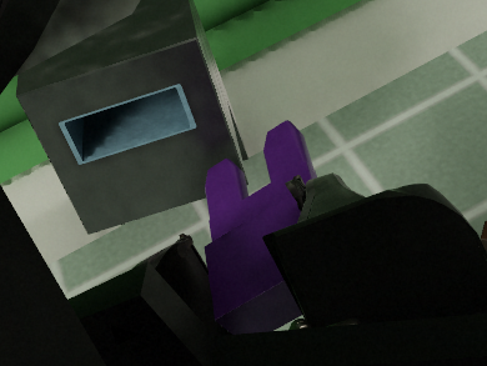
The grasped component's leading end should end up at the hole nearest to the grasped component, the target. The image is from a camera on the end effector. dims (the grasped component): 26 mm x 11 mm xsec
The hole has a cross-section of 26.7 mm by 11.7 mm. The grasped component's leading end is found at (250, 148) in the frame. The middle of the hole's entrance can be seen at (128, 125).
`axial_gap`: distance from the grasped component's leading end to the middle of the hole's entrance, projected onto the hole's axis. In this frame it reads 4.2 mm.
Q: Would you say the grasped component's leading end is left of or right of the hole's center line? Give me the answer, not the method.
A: right
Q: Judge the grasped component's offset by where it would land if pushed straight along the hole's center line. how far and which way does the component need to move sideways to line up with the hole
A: 27 mm left
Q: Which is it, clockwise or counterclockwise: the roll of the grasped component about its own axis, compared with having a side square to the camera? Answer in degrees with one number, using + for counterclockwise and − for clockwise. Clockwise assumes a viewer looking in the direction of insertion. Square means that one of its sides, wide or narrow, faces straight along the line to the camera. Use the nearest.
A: 25
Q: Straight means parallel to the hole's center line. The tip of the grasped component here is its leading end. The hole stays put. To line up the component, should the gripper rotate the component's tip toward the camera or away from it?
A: Rotate the tip 4° away from the camera.
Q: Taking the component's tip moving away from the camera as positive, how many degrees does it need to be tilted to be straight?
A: 4°
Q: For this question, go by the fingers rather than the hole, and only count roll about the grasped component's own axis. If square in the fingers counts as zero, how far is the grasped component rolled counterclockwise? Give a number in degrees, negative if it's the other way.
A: 8
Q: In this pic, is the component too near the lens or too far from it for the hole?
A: Too far
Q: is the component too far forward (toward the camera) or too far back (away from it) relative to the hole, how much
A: too far back, 10 mm
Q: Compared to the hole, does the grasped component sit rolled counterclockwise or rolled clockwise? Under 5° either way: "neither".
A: counterclockwise
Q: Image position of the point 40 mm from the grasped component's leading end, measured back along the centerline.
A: (279, 276)
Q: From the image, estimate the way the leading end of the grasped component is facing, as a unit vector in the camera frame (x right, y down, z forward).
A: [-0.11, -0.62, 0.77]
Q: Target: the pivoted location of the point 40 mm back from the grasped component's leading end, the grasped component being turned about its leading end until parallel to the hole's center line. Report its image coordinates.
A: (283, 266)
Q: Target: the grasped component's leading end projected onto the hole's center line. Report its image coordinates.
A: (129, 135)
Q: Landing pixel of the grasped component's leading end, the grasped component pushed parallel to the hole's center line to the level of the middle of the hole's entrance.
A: (247, 138)
